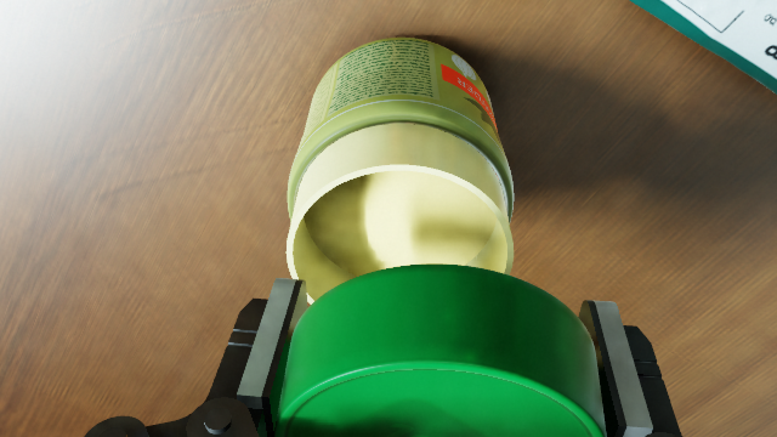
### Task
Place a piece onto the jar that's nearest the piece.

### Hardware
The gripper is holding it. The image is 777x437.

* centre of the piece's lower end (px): (439, 368)
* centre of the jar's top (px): (399, 260)
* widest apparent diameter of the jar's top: 227 px
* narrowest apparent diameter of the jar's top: 171 px
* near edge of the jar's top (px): (395, 163)
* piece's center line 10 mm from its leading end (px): (438, 407)
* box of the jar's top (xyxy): [285, 166, 512, 337]
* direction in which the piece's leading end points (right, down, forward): [0.08, -0.67, 0.74]
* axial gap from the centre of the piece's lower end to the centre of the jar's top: 36.7 mm
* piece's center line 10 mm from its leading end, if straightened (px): (441, 405)
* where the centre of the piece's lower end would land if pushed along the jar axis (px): (434, 262)
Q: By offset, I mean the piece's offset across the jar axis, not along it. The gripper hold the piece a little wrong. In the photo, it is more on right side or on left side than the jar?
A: Right side
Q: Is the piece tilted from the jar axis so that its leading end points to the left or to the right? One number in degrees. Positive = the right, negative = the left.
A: 4
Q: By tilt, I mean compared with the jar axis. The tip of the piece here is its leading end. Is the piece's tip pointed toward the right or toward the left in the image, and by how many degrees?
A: Toward the right, 4°
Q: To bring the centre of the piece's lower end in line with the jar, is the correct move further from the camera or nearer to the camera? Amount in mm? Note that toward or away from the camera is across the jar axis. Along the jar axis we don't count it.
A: 0.9 mm nearer
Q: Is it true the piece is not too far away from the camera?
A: No
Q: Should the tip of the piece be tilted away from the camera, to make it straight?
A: Yes
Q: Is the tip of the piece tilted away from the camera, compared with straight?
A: No
